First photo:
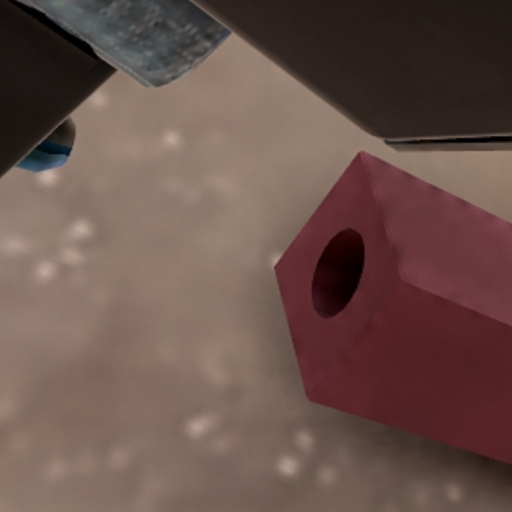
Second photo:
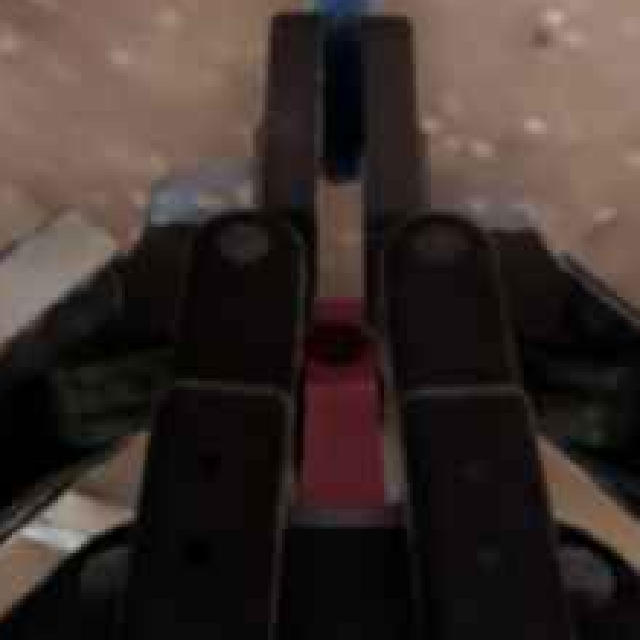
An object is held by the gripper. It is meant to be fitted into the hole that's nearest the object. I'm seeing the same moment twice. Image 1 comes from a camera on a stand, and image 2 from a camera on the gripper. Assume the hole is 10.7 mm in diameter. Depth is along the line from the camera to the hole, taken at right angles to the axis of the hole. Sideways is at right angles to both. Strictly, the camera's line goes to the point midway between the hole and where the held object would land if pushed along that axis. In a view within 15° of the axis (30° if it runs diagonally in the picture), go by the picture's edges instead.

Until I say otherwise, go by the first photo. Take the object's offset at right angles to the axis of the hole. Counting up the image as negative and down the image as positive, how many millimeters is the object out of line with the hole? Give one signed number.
-1.9 mm

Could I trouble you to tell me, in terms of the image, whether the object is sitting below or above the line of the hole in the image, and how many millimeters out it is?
Above, 1.9 mm

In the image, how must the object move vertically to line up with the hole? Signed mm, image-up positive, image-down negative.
-1.9 mm

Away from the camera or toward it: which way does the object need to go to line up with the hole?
away

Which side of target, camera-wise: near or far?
Near.
